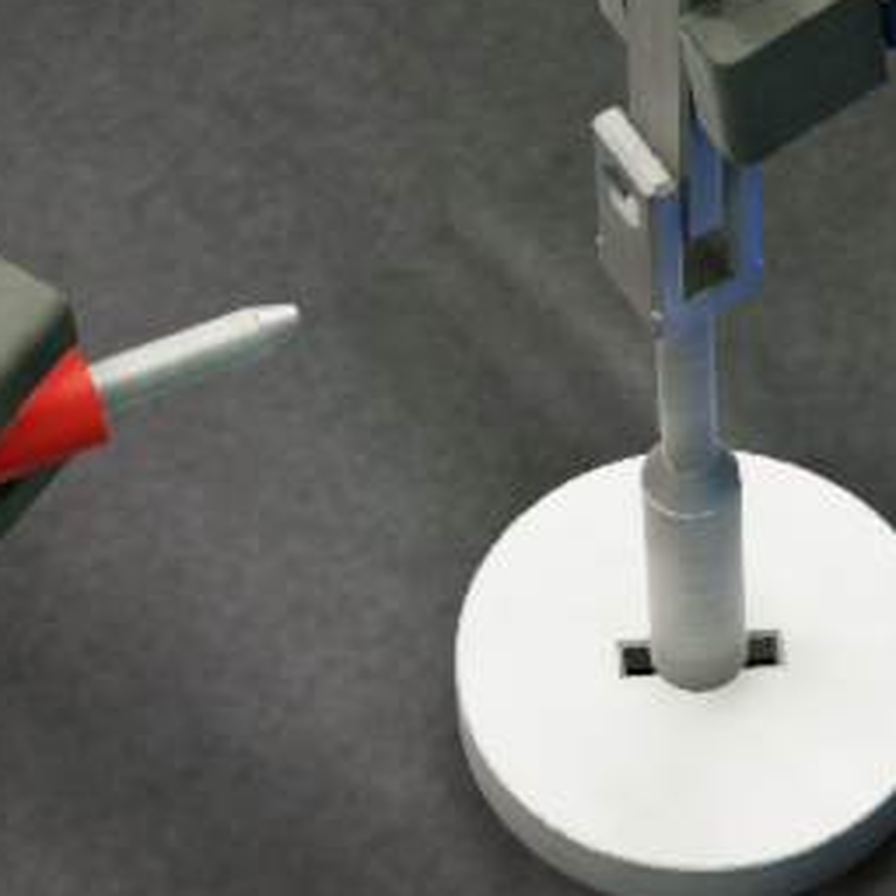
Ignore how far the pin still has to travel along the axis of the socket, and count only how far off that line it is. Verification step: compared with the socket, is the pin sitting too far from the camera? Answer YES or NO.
NO

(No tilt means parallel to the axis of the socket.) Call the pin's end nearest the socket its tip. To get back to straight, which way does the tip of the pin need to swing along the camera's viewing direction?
Away from the camera

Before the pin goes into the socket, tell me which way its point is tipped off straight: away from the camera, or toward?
Toward

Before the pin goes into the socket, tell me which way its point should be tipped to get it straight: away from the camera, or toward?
Away

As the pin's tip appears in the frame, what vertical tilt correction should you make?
Tip tilted up

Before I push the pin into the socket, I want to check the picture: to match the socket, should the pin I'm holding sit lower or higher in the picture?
lower
